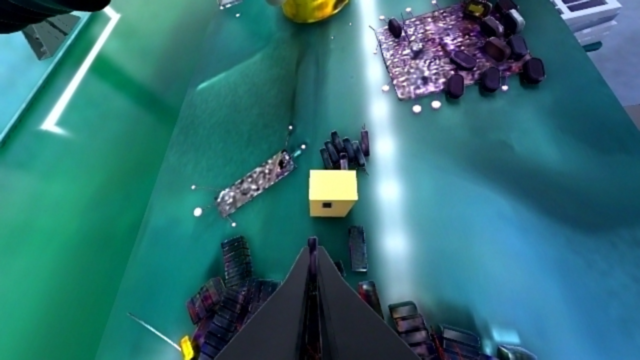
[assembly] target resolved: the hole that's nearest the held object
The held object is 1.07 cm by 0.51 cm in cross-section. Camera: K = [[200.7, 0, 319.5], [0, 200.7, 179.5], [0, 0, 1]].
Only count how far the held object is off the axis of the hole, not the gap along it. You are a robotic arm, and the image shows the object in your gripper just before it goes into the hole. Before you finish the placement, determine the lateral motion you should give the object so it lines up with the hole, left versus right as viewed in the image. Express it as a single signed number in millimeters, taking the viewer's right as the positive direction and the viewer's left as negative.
+7.9 mm

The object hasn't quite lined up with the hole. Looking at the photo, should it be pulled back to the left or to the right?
It should be pulled back to the right.

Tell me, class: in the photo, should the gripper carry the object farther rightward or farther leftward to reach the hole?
It should carry it farther rightward.
